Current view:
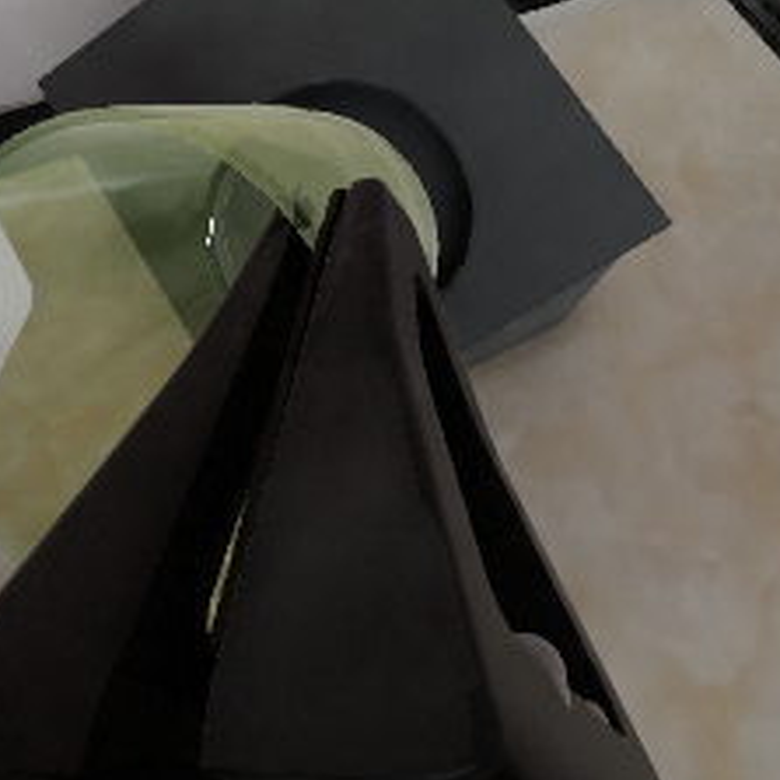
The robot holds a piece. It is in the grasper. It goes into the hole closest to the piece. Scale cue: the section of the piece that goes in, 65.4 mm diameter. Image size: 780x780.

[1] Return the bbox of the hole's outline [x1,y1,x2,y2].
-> [218, 79, 472, 338]
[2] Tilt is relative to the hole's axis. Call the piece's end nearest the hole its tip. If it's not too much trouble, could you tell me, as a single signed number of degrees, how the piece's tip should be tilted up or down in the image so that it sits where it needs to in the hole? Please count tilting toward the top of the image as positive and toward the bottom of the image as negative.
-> -4°
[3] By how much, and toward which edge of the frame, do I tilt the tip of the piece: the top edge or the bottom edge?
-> 4° toward the bottom edge
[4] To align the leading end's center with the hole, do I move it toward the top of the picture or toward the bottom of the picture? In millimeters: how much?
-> 5 mm up
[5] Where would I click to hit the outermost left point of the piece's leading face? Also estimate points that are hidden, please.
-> (208, 222)
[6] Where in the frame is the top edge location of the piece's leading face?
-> (313, 111)
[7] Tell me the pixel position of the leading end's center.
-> (317, 232)
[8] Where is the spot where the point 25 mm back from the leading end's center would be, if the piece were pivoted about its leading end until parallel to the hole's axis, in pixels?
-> (296, 254)
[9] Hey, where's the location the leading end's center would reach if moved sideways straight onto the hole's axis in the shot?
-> (334, 213)
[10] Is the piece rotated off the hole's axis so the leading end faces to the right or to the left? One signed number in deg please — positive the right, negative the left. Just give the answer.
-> 9
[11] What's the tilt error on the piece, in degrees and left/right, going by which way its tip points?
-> 9° right
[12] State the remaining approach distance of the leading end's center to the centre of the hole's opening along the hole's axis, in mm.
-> Can't tell exactly when looking along the axis: about 0 to 24 mm. A side view would settle it.
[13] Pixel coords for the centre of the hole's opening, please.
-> (340, 208)
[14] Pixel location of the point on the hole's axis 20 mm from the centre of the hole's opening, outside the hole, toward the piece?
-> (326, 222)
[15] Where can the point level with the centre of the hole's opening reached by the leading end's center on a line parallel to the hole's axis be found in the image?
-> (323, 227)
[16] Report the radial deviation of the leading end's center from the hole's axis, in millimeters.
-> 7
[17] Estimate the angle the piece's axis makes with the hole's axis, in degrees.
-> 10
